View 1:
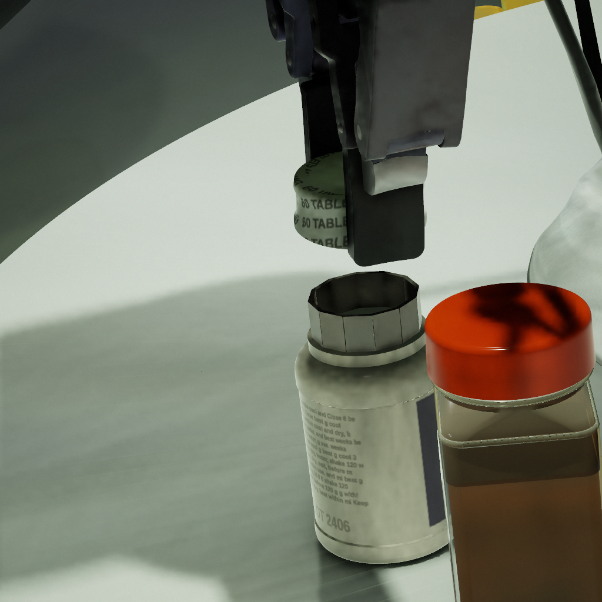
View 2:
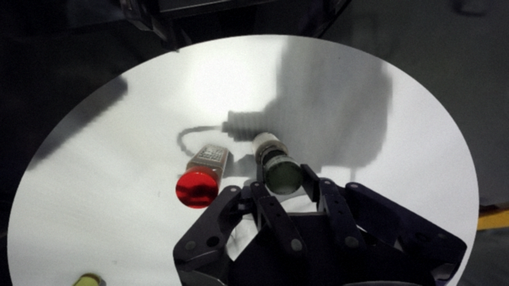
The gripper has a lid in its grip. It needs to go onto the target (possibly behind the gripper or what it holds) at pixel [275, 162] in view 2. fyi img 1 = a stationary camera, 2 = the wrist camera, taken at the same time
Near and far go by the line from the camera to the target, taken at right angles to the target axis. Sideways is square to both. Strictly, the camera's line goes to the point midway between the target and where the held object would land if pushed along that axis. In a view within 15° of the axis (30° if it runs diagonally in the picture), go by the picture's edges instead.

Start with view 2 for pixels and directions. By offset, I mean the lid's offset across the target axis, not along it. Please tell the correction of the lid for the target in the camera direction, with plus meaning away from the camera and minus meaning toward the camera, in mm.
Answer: -2 mm
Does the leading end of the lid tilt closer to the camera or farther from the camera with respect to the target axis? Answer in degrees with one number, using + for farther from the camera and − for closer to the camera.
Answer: -0.9
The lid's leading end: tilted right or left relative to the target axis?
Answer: right
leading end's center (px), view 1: [360, 220]
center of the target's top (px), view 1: [363, 292]
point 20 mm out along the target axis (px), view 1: [356, 231]
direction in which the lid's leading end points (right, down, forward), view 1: [0.04, 0.89, 0.46]
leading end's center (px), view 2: [281, 172]
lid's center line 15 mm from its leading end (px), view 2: [284, 179]
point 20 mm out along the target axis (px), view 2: [279, 169]
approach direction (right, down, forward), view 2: [-0.09, -0.24, 0.97]
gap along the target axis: 22 mm
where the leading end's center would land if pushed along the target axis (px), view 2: [276, 164]
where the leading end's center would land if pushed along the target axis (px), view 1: [368, 289]
